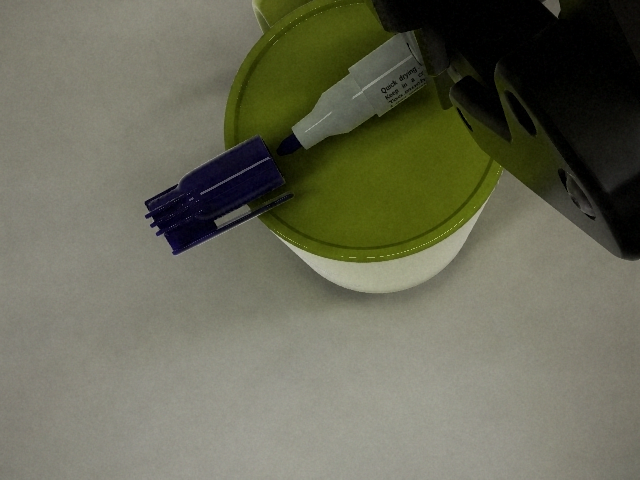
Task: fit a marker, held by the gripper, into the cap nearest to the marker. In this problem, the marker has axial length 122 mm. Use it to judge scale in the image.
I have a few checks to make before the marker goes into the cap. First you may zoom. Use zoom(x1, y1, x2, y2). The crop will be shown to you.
zoom(230, 100, 360, 230)
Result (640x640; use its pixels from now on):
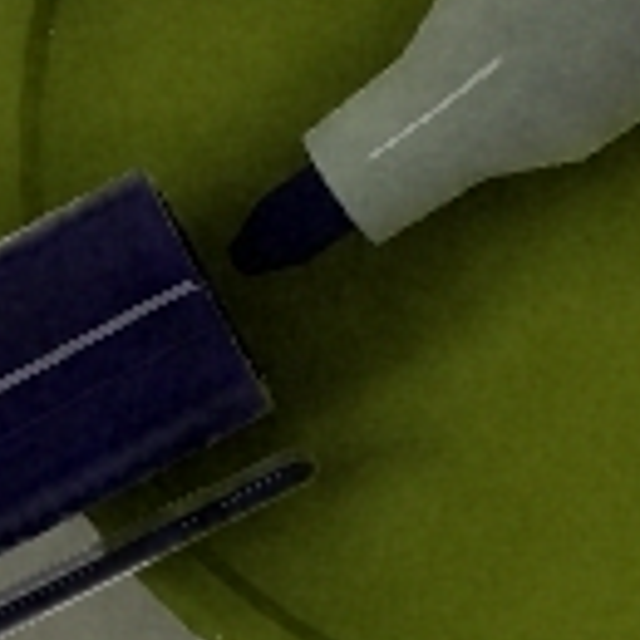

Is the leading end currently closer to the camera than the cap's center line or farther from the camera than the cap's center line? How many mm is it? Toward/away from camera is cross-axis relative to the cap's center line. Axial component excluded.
Hard to tell from this view: probably between 23.0 mm closer and 7.0 mm farther. I'd look again from closer, or from another side.

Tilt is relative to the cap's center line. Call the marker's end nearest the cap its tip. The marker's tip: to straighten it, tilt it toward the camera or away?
Toward, by 8°.

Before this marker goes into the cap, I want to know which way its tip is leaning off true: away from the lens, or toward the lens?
Away from the lens

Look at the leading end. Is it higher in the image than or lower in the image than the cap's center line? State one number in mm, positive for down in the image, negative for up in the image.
-0.4

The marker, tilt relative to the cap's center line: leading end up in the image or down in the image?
down

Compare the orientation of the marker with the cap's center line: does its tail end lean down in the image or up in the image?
up
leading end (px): (231, 266)
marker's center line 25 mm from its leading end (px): (603, 5)
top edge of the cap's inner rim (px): (153, 181)
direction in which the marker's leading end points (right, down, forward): [-0.82, 0.54, 0.19]
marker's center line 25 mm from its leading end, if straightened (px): (627, 53)
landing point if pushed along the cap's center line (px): (205, 280)
